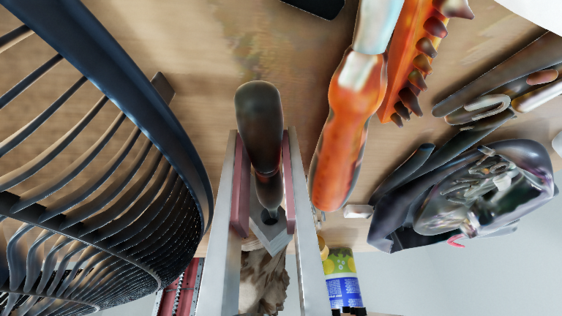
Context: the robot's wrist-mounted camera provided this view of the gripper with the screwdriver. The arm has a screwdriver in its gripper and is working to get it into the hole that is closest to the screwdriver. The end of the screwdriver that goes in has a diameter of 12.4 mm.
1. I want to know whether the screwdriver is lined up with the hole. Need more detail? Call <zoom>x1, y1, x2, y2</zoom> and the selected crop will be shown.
<zoom>220, 160, 320, 260</zoom>
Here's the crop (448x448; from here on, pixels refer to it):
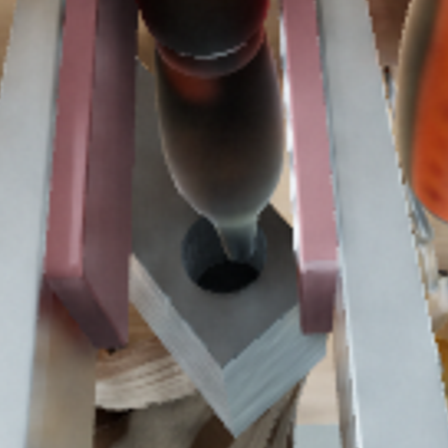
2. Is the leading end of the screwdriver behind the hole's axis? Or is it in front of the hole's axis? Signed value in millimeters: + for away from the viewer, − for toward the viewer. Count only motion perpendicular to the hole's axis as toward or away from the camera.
-0.6
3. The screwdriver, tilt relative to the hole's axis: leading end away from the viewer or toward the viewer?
toward
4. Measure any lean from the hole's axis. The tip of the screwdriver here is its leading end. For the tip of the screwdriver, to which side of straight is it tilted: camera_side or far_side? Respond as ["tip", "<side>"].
["tip", "camera_side"]
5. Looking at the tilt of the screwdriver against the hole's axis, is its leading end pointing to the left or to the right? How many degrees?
right, 1 deg
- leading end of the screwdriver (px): (240, 251)
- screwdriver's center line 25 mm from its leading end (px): (229, 173)
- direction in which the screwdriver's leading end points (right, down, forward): [0.03, 0.66, 0.75]
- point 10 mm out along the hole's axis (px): (220, 225)
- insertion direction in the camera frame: [0.01, 0.61, 0.79]
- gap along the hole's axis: 0.1 mm
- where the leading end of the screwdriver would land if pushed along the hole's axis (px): (240, 252)
